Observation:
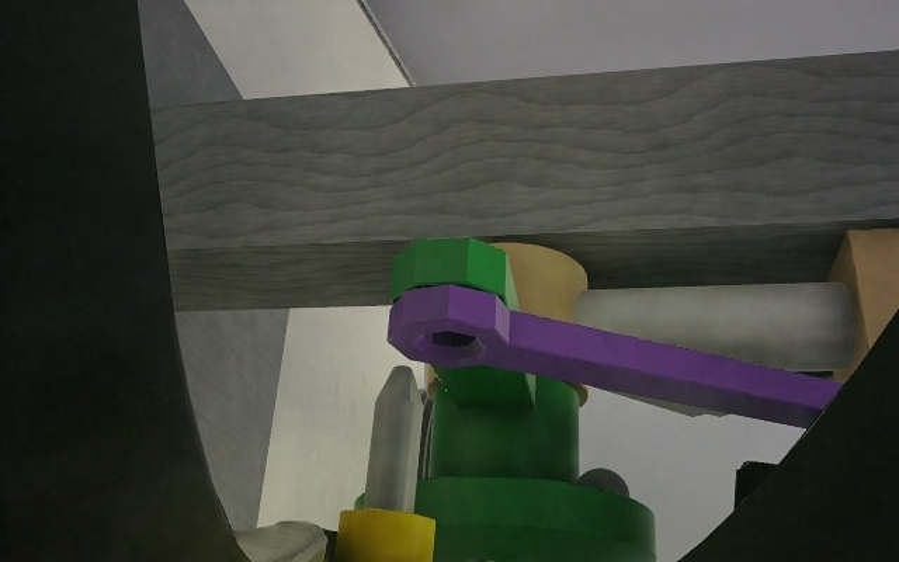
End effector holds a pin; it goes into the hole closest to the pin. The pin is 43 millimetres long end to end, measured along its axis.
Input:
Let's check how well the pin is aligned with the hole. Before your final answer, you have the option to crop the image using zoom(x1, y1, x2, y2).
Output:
zoom(220, 212, 570, 562)
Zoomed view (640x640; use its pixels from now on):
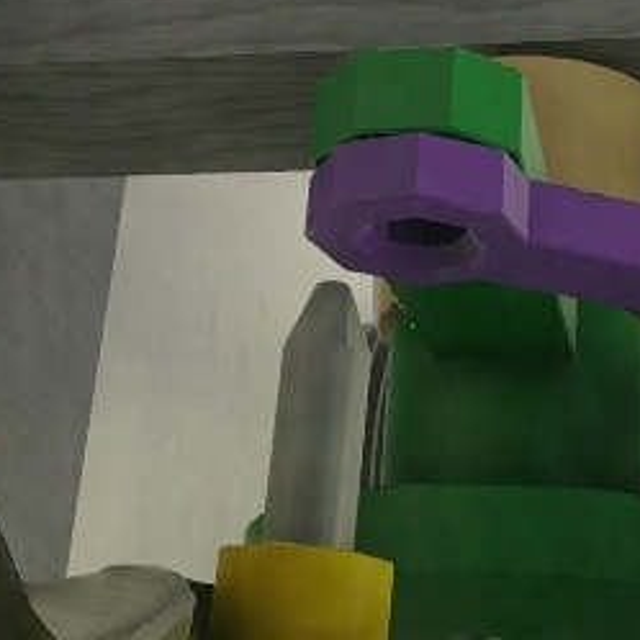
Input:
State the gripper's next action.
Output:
Shift the pin 7 mm to the right and 2 mm away from the viewer. Then slide it straight in.
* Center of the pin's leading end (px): (333, 284)
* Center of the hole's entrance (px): (418, 243)
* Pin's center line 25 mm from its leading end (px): (301, 599)
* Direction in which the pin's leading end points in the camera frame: [0.08, -0.91, 0.42]
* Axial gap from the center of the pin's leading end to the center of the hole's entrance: 5 mm
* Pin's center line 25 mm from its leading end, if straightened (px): (305, 598)
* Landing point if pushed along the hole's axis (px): (338, 227)
